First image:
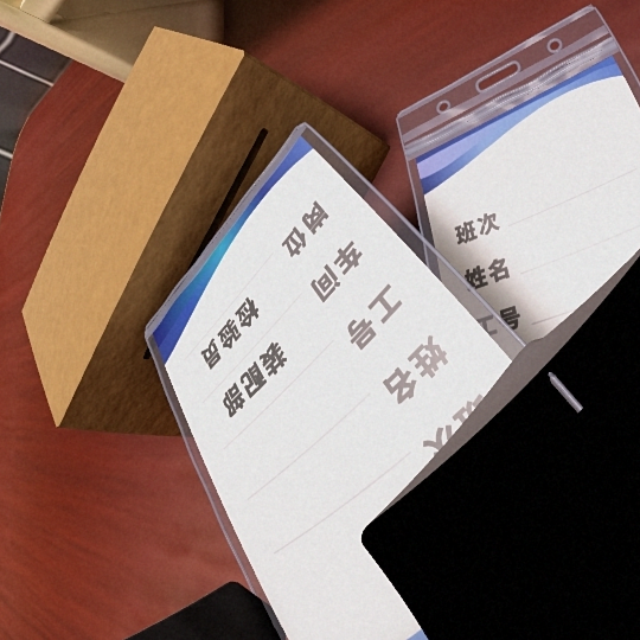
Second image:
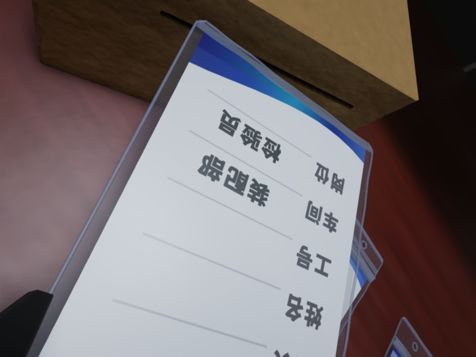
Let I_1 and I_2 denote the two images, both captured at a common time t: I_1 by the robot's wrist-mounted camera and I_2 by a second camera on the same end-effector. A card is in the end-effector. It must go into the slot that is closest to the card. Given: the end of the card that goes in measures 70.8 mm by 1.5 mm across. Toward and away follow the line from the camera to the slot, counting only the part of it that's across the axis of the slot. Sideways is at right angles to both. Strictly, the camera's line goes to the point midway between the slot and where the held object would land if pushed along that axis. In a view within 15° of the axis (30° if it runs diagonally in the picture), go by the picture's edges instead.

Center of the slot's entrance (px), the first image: [201, 251]
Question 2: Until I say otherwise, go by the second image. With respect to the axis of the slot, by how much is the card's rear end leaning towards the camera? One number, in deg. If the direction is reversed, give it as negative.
7
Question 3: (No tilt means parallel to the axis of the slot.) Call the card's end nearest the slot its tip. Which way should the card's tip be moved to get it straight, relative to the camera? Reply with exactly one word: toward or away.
toward
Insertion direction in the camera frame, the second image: [0.10, -0.94, 0.33]
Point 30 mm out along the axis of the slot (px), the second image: [265, 154]
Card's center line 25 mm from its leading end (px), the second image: [278, 159]
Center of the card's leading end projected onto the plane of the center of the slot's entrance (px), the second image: [299, 70]
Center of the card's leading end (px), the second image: [298, 90]
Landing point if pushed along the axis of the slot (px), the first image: [202, 222]
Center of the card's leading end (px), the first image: [215, 235]
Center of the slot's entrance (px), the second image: [272, 67]
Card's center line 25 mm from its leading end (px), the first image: [257, 308]
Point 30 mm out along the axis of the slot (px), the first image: [260, 314]
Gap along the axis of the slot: 7.5 mm
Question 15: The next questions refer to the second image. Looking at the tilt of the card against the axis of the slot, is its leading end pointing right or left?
Right
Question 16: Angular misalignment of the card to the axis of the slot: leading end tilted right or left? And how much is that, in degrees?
11° right
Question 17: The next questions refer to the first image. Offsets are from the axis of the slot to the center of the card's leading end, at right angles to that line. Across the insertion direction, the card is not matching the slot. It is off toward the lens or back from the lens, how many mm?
Toward the lens, 6.6 mm.
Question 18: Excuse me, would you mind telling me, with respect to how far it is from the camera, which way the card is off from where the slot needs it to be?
Too near the camera
